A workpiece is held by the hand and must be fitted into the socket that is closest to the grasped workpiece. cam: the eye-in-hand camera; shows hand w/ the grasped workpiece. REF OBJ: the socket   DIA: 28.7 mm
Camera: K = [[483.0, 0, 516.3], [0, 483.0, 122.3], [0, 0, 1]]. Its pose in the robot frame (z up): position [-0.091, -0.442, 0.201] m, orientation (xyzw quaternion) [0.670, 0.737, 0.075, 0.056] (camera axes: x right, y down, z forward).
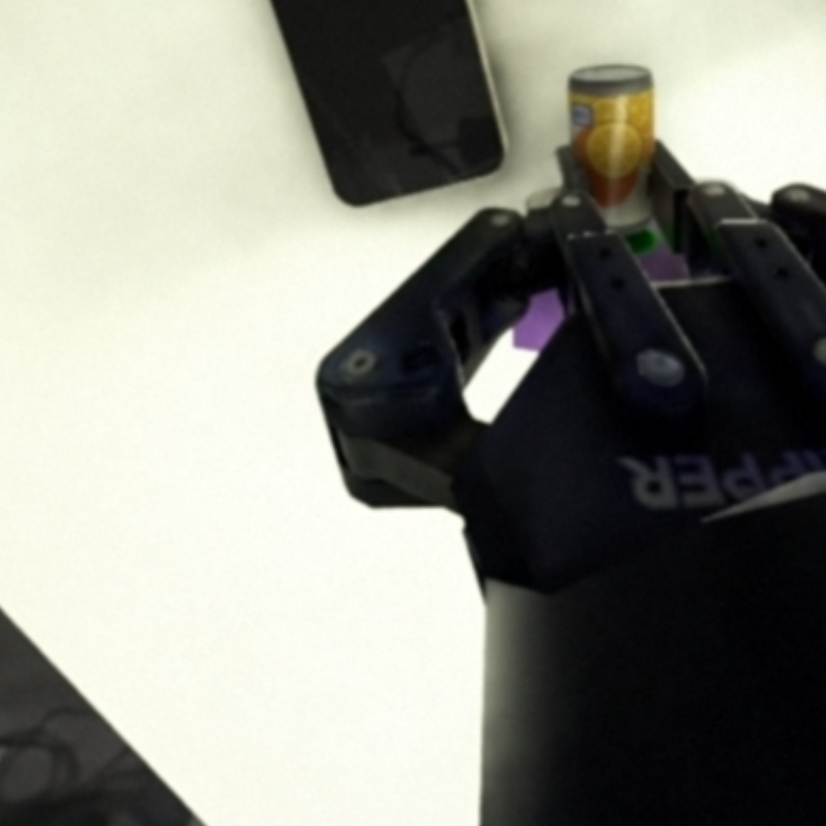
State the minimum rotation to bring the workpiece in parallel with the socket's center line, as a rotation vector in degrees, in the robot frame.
[0, -6, -5]
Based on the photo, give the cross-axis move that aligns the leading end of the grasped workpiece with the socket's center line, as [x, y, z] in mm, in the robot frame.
[0.0, -0.1, -0.2]
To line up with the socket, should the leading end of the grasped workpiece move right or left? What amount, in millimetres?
Left, 0.1 mm
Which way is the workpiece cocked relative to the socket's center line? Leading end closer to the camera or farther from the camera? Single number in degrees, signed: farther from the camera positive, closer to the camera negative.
7
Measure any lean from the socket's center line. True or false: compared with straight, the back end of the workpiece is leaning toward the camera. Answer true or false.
true
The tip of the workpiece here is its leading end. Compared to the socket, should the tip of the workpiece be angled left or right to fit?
Left.
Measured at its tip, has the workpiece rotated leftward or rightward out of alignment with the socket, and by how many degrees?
Rightward, 4°
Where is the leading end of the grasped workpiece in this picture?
[612, 216]
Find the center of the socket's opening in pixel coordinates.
[611, 234]
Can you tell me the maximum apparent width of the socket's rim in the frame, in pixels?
83 px
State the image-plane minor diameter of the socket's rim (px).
33 px
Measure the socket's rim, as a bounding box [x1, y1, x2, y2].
[570, 218, 653, 252]
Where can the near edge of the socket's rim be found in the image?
[610, 252]
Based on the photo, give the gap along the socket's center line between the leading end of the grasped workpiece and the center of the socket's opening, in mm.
6.6 mm
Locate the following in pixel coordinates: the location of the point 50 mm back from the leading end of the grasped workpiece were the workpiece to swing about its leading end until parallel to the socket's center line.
[620, 72]
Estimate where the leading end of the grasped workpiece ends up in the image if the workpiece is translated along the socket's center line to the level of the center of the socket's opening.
[611, 234]
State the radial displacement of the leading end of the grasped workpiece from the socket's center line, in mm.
0.2 mm
